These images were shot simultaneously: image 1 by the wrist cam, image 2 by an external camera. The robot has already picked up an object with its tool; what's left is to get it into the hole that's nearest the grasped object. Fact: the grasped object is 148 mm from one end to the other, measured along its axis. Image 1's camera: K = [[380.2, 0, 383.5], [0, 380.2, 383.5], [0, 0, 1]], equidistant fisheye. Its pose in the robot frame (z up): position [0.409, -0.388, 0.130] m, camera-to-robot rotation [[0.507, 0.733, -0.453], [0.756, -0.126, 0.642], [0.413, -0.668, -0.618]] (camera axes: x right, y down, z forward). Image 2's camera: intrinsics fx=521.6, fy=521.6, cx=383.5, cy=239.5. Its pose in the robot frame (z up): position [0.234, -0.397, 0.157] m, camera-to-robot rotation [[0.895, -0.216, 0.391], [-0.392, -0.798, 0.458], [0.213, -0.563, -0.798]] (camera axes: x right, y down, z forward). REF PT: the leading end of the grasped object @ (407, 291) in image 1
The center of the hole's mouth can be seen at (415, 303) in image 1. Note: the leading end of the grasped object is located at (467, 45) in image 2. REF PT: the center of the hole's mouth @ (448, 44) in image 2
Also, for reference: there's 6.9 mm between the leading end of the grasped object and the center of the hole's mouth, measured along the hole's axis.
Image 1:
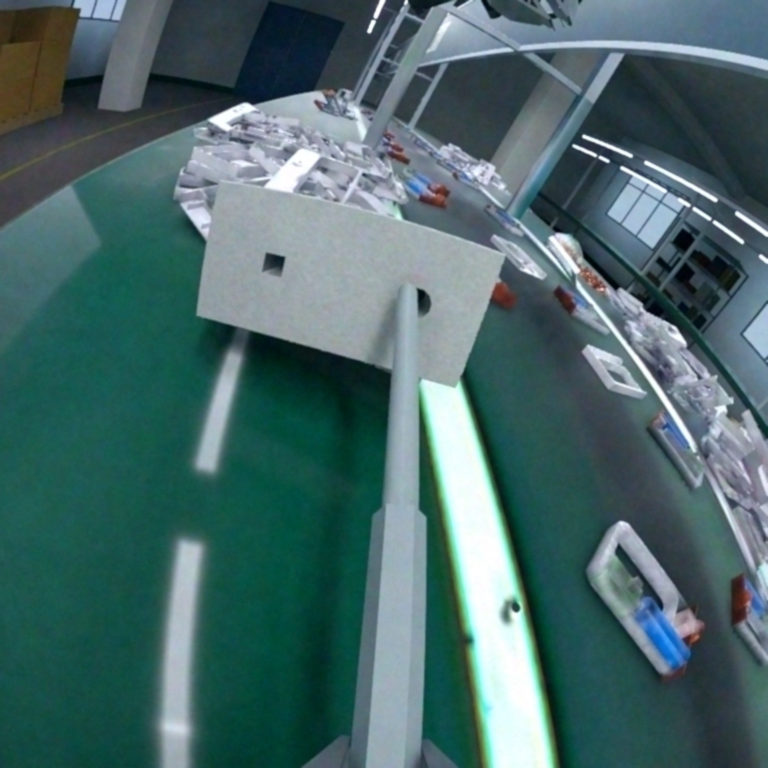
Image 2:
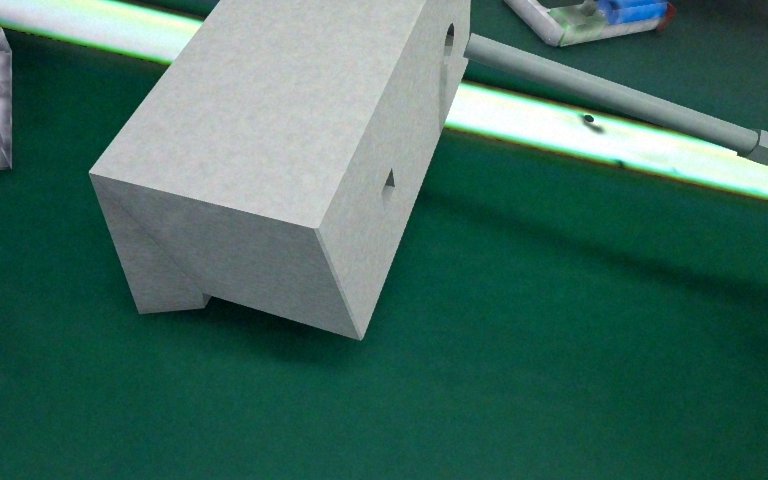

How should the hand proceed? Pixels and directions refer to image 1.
Swing the object's rear end 17 degrees toward the top of the picture, pivoting on its leading end. Move the object 3.3 mm to the right and 5.7 mm toward the bottom of the picture. Then guide it straight in.
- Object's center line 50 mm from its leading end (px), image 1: (404, 381)
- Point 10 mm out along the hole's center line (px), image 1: (416, 308)
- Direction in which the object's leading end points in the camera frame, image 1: [0.06, -0.65, 0.75]
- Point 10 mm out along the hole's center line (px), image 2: (480, 48)
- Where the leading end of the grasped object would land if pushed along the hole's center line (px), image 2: (444, 41)
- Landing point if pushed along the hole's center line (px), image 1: (407, 288)
